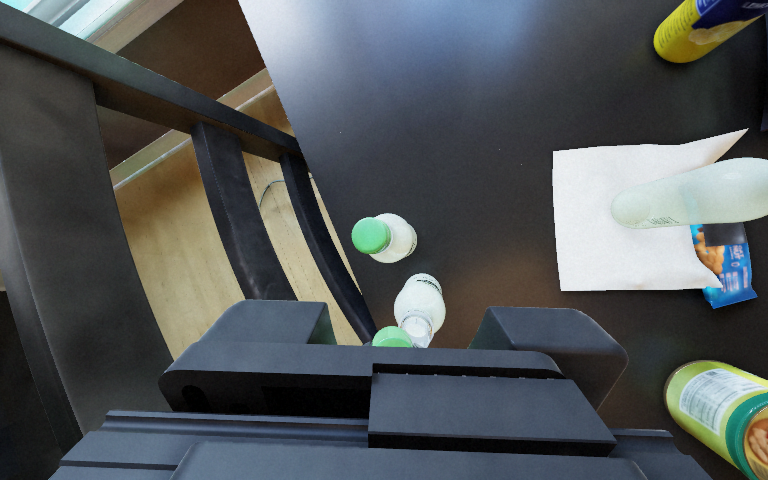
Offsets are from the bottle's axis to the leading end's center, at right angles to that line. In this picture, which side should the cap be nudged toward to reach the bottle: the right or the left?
It should be nudged toward the right.
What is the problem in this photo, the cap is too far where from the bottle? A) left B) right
A
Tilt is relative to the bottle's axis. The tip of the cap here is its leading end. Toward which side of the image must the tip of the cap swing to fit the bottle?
Right
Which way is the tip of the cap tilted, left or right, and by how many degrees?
Left, 10.1 degrees
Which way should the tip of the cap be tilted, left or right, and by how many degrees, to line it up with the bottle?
Right, 10.1 degrees
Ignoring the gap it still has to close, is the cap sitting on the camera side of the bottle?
No
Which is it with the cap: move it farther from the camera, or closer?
Move it closer to the camera, 5.8 mm.
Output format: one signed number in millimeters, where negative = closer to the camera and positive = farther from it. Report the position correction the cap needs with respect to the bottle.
-5.8
